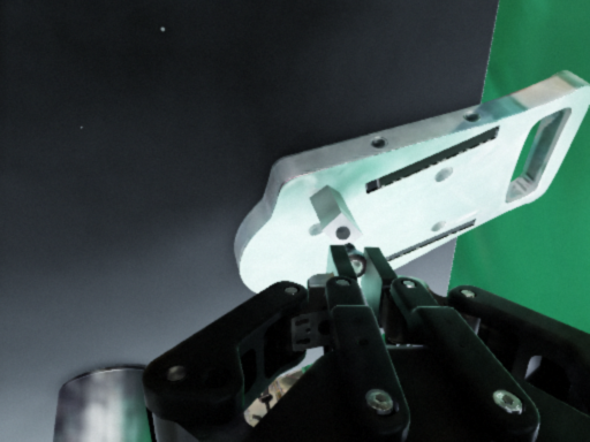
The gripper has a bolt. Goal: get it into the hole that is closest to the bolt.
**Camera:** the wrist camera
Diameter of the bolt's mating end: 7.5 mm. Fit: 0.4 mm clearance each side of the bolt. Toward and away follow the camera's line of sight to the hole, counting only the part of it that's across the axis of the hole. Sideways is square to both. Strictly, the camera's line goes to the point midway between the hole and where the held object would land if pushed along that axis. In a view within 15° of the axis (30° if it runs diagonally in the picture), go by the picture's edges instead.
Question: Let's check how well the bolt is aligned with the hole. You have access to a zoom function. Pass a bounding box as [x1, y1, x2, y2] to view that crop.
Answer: [290, 180, 410, 300]
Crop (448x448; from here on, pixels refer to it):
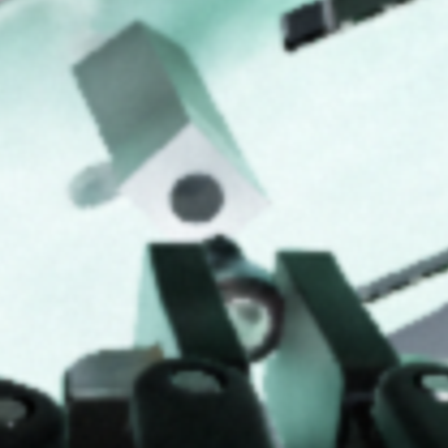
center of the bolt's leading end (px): [217, 260]
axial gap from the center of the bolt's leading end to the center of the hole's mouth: 15 mm
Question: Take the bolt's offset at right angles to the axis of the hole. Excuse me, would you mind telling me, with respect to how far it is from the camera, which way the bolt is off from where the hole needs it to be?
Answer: Too far from the camera
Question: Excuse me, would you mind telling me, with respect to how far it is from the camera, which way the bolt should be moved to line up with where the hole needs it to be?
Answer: Nearer the camera
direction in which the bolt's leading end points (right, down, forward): [0.02, -0.25, 0.97]
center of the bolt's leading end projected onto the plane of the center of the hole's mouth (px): [204, 226]
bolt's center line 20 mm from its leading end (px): [238, 312]
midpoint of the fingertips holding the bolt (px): [227, 314]
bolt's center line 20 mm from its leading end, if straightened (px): [239, 314]
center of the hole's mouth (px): [196, 198]
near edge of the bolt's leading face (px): [208, 236]
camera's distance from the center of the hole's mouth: 19.8 cm
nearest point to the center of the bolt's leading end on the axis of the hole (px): [209, 229]
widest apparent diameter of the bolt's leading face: 54 px
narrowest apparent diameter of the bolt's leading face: 50 px
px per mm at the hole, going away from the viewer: 6.3
